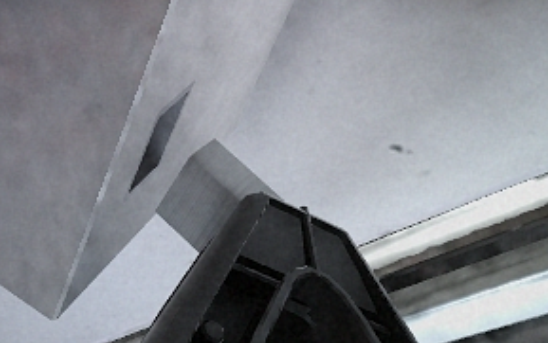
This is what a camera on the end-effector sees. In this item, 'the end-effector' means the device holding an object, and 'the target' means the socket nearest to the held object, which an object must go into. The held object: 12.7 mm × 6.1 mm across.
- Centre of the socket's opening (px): (158, 142)
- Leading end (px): (183, 175)
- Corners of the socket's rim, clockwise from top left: (158, 117), (189, 90), (158, 165), (127, 195)
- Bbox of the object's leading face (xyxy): [153, 137, 214, 213]
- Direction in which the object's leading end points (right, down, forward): [-0.75, -0.64, 0.19]

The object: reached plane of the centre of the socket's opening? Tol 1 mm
No
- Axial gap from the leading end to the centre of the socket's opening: 5.8 mm
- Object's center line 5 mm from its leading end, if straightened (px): (213, 194)

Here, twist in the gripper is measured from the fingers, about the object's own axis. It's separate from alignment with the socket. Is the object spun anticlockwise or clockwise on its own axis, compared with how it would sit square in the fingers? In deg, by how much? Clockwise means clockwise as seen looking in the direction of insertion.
Anticlockwise, 7 degrees

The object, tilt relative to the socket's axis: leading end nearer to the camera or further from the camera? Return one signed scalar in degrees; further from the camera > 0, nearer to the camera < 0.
1

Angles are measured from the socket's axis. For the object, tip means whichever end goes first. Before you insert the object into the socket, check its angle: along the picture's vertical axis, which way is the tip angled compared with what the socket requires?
Up

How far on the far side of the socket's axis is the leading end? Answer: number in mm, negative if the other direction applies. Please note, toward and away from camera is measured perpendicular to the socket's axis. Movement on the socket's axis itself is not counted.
-0.2
